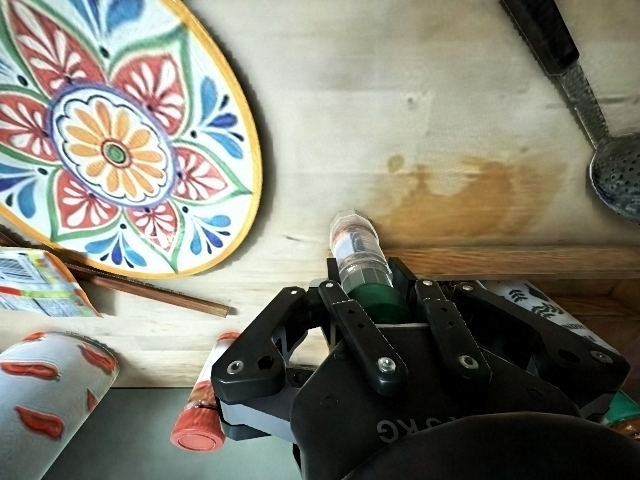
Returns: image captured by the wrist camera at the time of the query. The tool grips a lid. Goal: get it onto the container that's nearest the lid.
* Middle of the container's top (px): (370,301)
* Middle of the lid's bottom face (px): (371,308)
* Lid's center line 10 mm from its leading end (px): (375,321)
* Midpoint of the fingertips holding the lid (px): (361,268)
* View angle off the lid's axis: 48°
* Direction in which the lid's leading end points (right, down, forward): [0.00, -0.50, 0.87]

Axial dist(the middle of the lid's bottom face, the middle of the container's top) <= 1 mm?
No
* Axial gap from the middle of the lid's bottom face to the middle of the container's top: 7 mm
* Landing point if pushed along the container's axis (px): (369,299)
